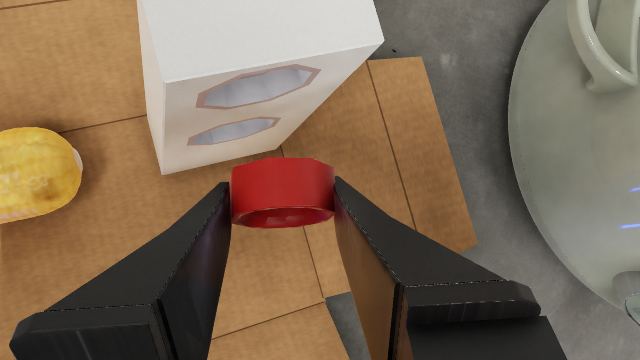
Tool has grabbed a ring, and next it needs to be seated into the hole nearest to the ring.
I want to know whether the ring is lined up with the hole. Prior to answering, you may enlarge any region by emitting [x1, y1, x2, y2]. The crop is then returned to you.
[100, 10, 350, 260]
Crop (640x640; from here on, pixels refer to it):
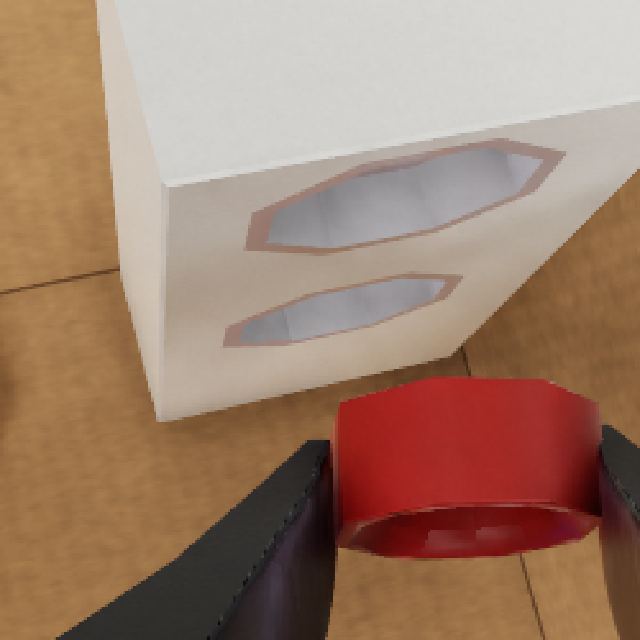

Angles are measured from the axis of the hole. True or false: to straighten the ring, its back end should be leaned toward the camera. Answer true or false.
false

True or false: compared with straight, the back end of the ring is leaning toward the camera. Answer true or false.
true

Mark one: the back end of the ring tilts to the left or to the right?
left

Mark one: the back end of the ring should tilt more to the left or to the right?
right

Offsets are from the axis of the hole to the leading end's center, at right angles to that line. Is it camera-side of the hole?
No.

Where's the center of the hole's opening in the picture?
[403, 202]

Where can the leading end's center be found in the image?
[463, 416]

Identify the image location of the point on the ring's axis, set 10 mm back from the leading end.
[467, 494]

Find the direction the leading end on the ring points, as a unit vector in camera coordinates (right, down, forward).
[-0.07, -0.96, 0.27]

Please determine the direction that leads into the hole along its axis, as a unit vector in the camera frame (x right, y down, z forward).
[-0.27, -0.96, 0.07]

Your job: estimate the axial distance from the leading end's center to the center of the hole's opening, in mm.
27.8

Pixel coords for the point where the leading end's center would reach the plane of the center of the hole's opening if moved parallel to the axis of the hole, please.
[406, 206]

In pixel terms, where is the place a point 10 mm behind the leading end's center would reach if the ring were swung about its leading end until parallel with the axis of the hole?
[483, 493]
